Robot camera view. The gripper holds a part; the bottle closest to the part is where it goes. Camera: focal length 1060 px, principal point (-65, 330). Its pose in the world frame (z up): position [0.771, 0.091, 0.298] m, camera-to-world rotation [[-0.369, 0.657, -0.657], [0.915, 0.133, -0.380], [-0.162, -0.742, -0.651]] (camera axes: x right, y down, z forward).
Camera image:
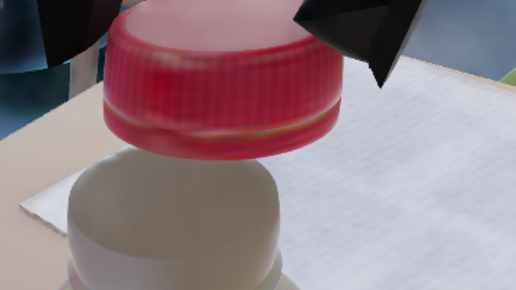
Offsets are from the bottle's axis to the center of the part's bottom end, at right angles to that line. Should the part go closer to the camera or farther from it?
Closer
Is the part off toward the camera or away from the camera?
away from the camera
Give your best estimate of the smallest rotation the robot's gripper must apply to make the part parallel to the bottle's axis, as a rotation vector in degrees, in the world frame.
[1, 9, 0]
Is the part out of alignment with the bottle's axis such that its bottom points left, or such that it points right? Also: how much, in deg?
2 degrees left
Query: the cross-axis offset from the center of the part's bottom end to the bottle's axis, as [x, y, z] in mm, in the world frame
[13.8, -5.7, 0.0]
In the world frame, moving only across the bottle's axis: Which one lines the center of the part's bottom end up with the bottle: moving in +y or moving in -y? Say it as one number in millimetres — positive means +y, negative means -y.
-5.7
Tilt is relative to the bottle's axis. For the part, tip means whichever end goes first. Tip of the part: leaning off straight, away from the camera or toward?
Toward
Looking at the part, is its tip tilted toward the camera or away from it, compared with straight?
toward
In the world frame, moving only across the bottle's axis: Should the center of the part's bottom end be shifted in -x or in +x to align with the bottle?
+x
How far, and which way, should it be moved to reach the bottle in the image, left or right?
8.4 mm left
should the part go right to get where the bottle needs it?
no
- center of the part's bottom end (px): (218, 113)
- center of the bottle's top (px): (170, 194)
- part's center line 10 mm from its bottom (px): (220, 60)
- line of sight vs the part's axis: 68 degrees
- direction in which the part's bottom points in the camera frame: [0.09, 0.83, 0.55]
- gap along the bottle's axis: 8.9 mm
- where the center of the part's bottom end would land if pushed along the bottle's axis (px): (217, 155)
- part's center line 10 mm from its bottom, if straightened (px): (218, 64)
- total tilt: 9 degrees
